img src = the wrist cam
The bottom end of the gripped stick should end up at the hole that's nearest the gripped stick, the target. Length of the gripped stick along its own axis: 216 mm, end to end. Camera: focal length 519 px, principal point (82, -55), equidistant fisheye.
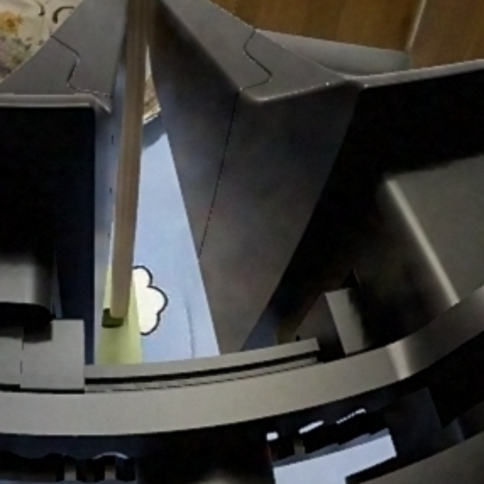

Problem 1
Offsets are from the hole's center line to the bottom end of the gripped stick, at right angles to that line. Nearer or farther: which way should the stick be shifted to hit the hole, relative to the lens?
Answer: Nearer
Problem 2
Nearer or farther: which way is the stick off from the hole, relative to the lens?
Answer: Farther
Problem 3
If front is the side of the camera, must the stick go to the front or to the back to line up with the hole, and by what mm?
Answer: To the front, 2 mm.
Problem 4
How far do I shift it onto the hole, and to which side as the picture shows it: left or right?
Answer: 2 mm to the left
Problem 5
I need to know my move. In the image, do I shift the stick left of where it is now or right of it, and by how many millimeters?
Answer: Left of it, 2 mm
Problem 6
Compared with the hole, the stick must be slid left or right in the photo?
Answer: Left
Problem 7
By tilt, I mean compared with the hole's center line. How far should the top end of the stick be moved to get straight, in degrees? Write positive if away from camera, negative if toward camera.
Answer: -3.5°
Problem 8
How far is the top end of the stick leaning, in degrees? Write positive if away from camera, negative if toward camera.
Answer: +3.5°
